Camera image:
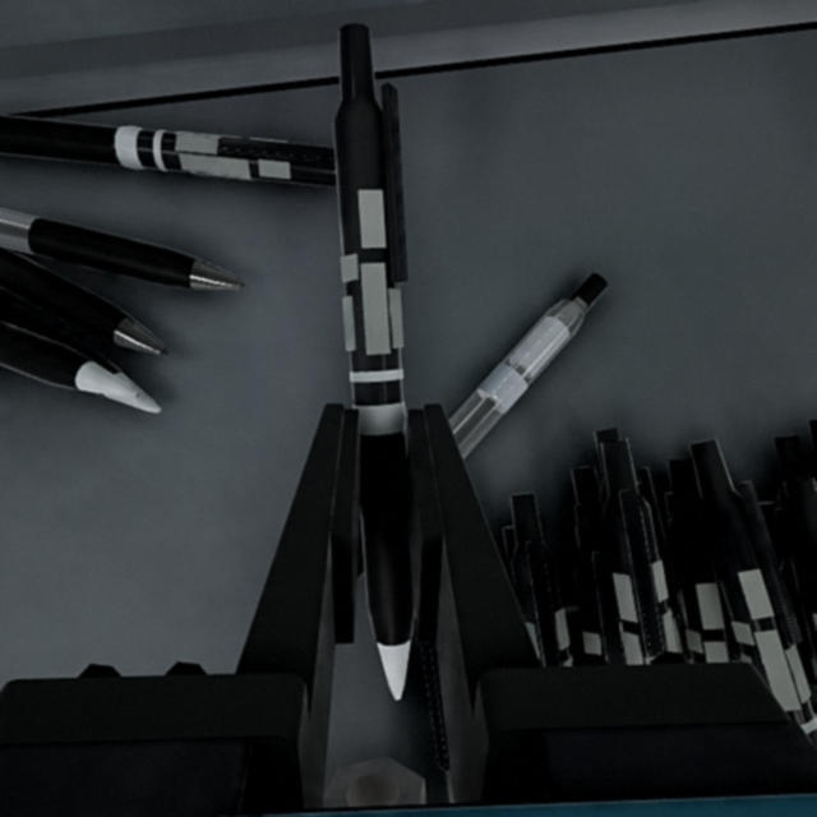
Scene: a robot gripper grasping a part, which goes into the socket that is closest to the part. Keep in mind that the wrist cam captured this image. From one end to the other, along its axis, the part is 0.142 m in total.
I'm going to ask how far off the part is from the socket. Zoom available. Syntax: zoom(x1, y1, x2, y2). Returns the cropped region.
zoom(230, 477, 570, 817)
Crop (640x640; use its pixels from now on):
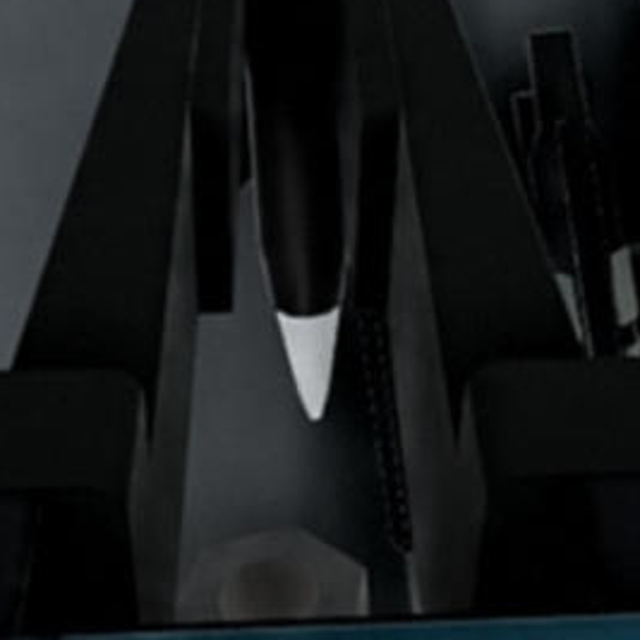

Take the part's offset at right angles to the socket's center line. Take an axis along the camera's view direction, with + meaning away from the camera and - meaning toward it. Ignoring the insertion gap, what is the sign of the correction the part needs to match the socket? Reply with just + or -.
-

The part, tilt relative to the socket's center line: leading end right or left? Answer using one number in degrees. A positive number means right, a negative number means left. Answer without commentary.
0.5

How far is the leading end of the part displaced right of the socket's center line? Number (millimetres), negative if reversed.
7

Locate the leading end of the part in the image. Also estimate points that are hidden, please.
(315, 415)

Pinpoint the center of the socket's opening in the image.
(269, 596)

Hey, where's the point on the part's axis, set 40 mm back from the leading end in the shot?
(294, 97)

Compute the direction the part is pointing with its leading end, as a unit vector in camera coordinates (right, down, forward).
[0.06, 0.99, 0.12]

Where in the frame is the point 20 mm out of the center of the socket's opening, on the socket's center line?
(259, 435)

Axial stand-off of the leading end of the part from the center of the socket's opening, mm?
17 mm

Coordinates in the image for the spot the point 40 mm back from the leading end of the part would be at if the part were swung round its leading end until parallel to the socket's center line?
(297, 96)

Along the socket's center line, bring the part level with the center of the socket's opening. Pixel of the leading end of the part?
(322, 546)

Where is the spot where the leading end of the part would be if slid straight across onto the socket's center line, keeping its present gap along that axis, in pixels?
(260, 458)
